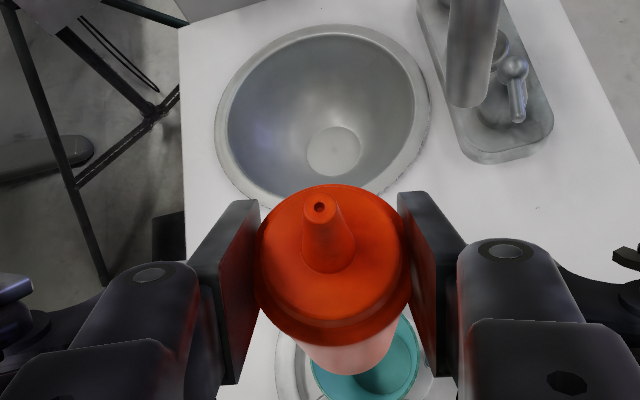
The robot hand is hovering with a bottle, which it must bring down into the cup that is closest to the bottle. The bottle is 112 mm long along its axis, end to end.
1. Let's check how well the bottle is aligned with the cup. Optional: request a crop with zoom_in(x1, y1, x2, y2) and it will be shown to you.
zoom_in(170, 60, 510, 400)
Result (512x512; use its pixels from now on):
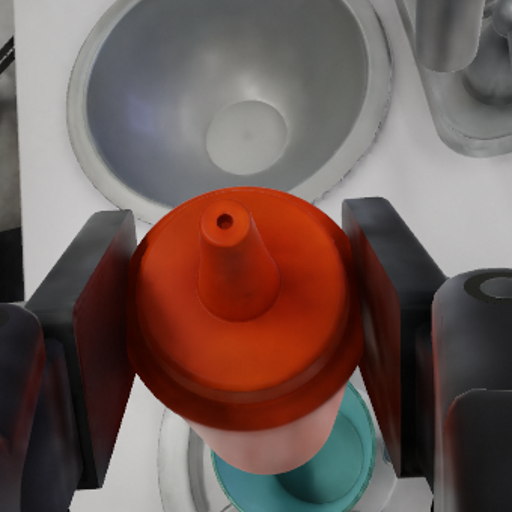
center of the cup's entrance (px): (290, 441)
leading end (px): (265, 400)
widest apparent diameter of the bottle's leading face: 144 px
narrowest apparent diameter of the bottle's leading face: 140 px

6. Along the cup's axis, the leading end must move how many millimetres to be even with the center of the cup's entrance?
Unclear from nearly end-on: probably 32 to 55 mm. A side view would help.
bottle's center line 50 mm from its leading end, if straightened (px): (218, 365)
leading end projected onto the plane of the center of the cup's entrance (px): (287, 415)

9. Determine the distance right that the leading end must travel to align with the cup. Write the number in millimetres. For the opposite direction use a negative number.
0.9

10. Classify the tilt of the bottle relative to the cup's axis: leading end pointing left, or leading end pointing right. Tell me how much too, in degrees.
left, 8°

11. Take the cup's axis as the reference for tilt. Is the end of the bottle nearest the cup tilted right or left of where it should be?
left

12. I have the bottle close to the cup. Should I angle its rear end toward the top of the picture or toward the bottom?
Bottom

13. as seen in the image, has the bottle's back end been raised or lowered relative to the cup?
it's been raised.

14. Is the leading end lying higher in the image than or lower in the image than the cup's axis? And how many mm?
higher, 7.2 mm

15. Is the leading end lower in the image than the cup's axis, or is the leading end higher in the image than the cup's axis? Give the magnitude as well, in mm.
higher, 7.2 mm
